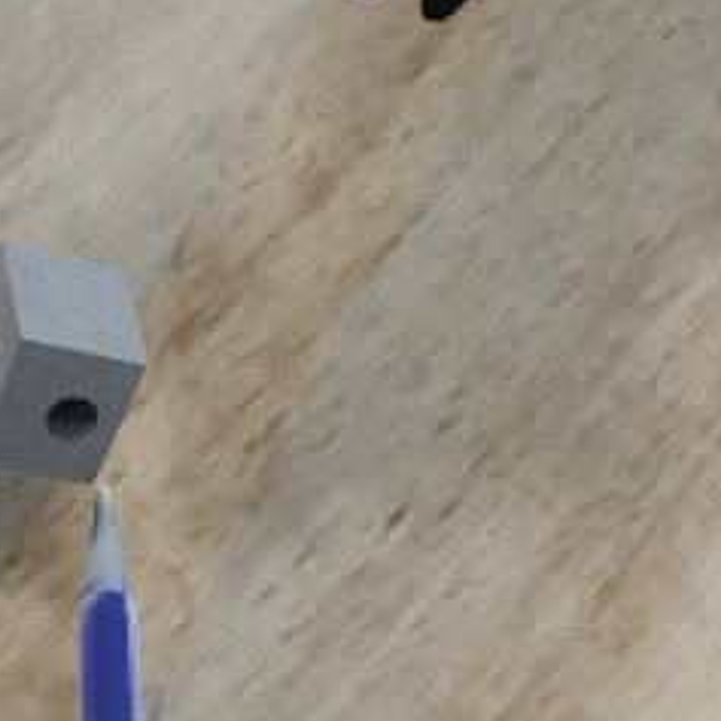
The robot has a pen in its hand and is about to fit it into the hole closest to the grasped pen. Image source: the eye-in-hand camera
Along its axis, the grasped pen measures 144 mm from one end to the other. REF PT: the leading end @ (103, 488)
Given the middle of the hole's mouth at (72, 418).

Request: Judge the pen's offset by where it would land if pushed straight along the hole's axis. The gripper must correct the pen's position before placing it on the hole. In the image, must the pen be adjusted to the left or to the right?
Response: To the left
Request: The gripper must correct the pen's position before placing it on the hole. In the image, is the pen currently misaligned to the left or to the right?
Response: To the right
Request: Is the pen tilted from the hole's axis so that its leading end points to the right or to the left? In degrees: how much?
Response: right, 9°
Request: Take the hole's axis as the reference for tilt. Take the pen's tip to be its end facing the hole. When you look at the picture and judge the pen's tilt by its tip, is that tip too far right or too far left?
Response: The tip is too far right.
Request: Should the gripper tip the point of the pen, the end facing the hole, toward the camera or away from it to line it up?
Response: Away from it
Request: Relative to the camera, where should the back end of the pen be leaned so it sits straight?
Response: Toward the camera
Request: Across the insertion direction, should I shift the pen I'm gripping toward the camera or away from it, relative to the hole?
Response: I should shift it away from the camera.
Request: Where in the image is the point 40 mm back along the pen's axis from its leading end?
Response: (110, 692)
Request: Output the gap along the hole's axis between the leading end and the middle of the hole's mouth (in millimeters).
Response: 25.3 mm
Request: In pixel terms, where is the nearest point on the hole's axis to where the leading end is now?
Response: (92, 512)
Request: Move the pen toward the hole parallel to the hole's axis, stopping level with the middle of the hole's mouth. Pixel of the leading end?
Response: (82, 394)
